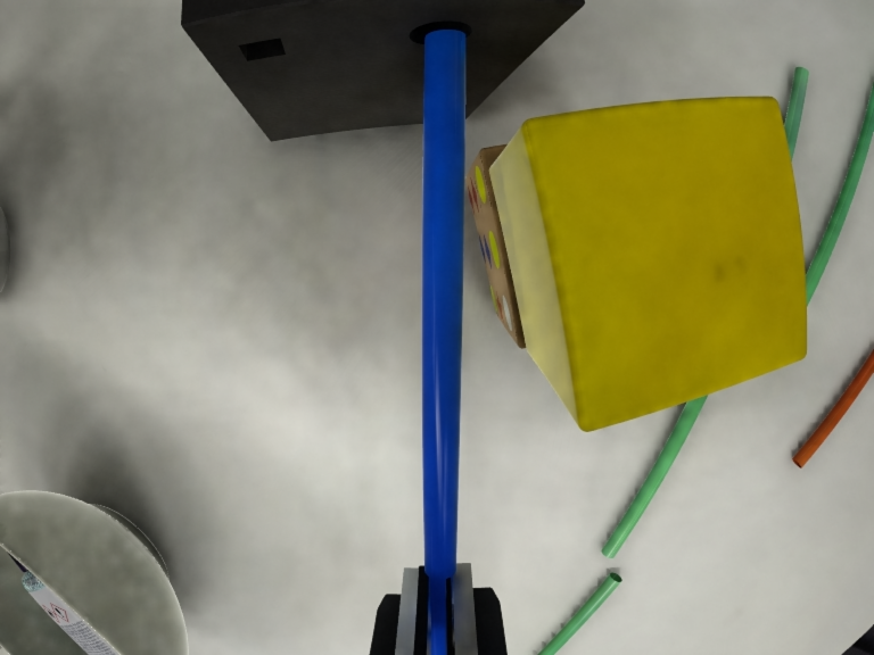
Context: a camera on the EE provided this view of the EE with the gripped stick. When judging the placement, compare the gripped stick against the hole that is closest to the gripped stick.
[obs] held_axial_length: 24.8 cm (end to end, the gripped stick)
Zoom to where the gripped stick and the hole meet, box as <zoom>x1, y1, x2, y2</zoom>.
<zoom>380, 0, 550, 170</zoom>
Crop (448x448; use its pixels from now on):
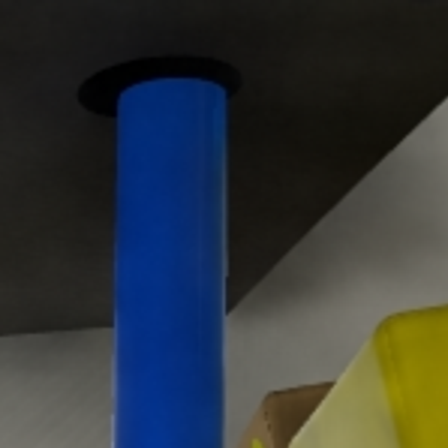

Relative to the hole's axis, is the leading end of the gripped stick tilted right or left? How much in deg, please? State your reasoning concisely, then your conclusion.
Leading end at [172, 94]
20 mm back along its center line: [173, 338]
If it were straight, that would be at [203, 335]
The difference has a component of 30.2 px left
At about 13.71 px/mm, that's 30.2 / 13.71 = 2.2 mm
Its back end leans asin(2.2 / 20) = 6° that way, so its leading end points right
Final answer: Right, 6°

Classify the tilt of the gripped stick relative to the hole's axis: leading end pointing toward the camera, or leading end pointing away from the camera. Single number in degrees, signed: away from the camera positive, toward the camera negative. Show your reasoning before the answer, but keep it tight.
Leading end at [172, 94]
20 mm back along its center line: [173, 338]
If it were straight, that would be at [203, 335]
The difference has a component of 1.1 px away from the camera
At about 3.06 px/mm, that's 1.1 / 3.06 = 0.4 mm
Its back end leans asin(0.4 / 20) = 1° that way, so its leading end points toward the camera
Final answer: -1
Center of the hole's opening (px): [159, 88]
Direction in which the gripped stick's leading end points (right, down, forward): [0.00, -0.97, -0.23]
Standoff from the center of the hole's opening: 0.6 mm
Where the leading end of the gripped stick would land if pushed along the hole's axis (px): [171, 87]
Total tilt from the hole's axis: 6°
